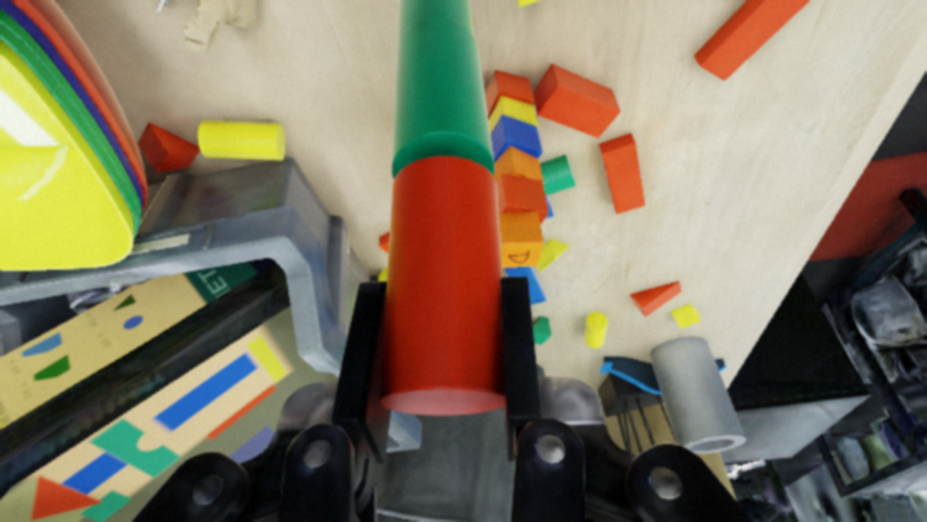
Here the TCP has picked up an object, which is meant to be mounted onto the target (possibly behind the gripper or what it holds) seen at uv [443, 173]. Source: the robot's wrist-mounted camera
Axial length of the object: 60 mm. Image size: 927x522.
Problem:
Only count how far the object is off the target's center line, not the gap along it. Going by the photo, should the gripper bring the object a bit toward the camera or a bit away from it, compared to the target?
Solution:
A bit toward the camera, 1.8 mm.
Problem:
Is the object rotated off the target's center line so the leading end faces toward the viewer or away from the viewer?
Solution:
toward
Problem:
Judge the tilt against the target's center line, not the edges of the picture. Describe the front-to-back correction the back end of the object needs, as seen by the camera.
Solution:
Leaning toward the camera
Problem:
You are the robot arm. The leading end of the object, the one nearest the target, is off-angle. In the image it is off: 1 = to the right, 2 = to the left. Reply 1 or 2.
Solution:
1
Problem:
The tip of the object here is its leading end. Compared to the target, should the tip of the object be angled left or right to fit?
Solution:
Left.
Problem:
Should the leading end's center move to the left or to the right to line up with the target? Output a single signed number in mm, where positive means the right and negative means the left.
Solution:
-0.2
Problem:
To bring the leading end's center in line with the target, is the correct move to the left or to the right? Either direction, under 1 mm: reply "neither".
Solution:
neither
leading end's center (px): (445, 188)
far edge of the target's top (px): (445, 208)
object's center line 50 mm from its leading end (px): (444, 362)
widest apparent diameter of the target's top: 103 px
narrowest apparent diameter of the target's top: 76 px
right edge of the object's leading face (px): (496, 188)
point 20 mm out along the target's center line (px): (446, 227)
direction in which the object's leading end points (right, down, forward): [-0.02, -0.88, 0.47]
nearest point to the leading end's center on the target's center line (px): (444, 184)
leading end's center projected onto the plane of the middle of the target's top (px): (444, 178)
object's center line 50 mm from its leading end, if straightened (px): (453, 350)
